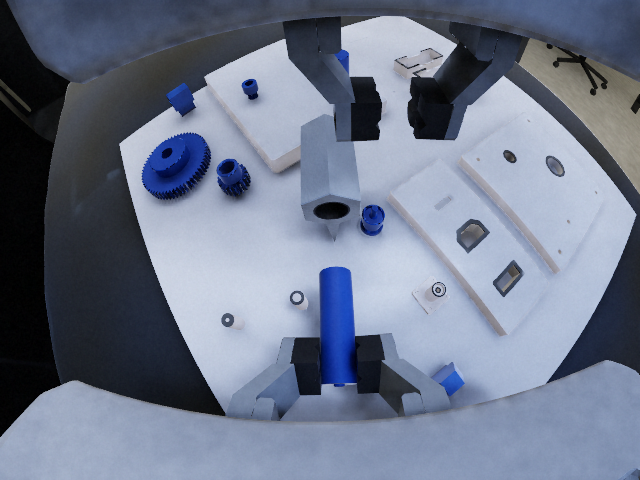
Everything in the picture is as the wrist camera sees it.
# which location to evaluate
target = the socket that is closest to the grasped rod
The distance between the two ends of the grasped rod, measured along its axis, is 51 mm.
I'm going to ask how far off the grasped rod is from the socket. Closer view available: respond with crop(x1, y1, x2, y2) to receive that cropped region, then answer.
crop(210, 150, 440, 380)
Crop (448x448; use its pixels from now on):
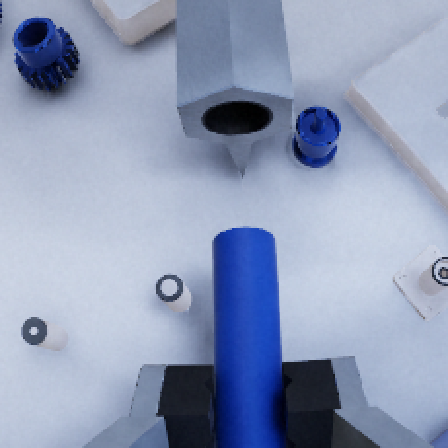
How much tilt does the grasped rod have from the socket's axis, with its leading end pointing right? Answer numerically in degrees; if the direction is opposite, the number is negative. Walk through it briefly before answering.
Leading end at [243, 238]
30 mm back along its center line: [248, 365]
If it were straight, that would be at [250, 368]
The difference has a component of 2.1 px left
At about 4.64 px/mm, that's 2.1 / 4.64 = 0.5 mm
Its tail end leans asin(0.5 / 30) = 1° that way, so its leading end points right
Final answer: 1
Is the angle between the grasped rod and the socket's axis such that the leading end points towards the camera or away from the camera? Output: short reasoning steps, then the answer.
If it were straight, the grasped rod would be seen about 74° from end-on
It's seen about 64° from end-on
Its tail end leans 74 - 64 = 10° towards the camera, so its leading end points away from the camera
Final answer: away
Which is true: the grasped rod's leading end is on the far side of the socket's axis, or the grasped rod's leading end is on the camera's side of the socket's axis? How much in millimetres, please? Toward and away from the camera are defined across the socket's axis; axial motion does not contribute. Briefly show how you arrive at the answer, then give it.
Leading end at [243, 238], socket at [237, 119]
Gap along the axis ≈ 30.3 mm
Pushed straight in, it lands at [236, 123]
Its miss has a component of 3.9 px away from the camera
Scale that way ≈ 1.86 px/mm
Offset = 3.9 / 1.86 = 2.1 mm
Final answer: far side, 2.1 mm
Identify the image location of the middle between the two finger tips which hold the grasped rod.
[249, 382]
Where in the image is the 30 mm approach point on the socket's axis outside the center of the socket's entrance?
[244, 235]
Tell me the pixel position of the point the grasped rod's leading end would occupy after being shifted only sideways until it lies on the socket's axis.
[244, 236]
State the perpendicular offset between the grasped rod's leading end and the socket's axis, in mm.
2.1 mm
